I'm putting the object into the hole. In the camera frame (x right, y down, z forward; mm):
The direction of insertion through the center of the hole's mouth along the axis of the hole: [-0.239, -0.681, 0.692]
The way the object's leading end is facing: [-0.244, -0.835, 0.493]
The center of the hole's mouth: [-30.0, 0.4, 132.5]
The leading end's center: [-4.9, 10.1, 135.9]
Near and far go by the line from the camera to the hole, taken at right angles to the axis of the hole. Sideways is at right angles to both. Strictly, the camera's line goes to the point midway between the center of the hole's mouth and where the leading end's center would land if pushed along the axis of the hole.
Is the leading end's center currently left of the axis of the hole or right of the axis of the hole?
Right
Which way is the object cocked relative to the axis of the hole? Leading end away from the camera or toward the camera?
Toward
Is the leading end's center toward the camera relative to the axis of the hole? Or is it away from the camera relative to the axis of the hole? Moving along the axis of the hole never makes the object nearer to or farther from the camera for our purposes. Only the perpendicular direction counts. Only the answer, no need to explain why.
Away
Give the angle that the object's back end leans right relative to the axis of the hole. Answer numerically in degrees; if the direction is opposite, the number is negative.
0
